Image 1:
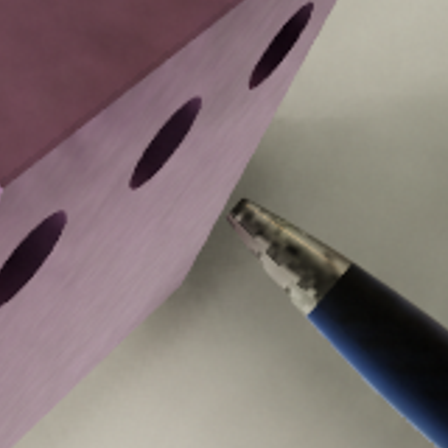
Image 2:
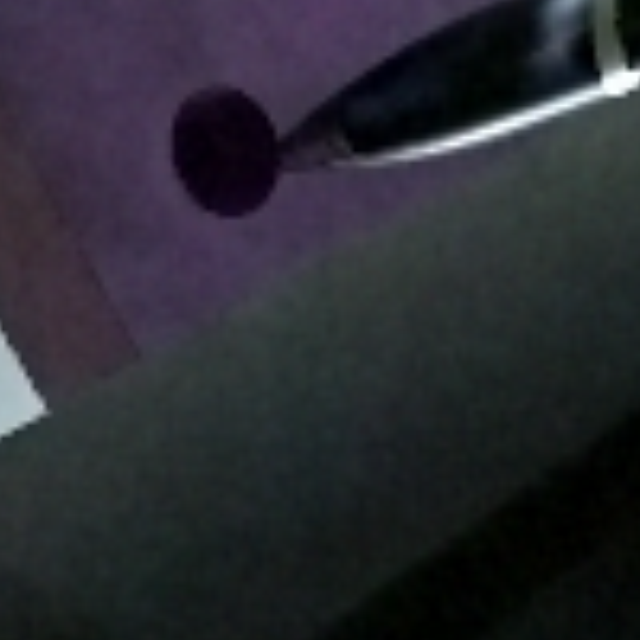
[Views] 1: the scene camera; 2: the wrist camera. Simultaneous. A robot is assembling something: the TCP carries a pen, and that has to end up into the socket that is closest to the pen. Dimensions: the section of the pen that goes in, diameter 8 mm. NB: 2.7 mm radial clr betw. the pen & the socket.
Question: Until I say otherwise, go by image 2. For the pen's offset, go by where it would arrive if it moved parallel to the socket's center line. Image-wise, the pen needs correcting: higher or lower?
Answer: Higher

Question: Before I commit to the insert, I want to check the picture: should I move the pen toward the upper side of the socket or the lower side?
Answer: Move it toward the upper side in the picture.

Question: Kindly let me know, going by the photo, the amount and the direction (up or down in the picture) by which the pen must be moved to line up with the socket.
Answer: Up, 2.0 mm

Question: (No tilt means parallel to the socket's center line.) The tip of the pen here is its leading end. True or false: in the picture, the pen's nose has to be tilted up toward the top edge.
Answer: True

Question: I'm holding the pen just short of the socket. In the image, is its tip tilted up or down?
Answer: Down

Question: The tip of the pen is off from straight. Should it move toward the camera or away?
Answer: away
